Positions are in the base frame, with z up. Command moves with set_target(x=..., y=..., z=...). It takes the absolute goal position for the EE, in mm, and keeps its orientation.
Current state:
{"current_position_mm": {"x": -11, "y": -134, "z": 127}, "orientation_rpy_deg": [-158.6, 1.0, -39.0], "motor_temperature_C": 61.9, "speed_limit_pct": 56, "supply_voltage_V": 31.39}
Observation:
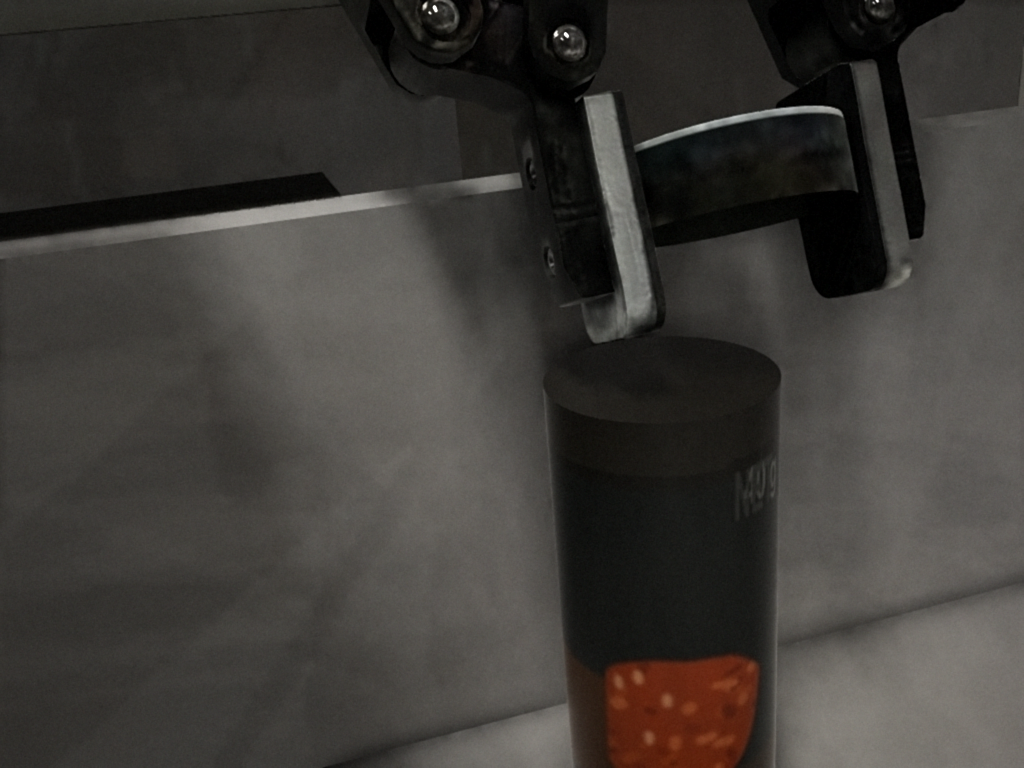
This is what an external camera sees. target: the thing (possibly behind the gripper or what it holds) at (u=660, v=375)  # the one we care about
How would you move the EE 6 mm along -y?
set_target(x=-11, y=-140, z=127)
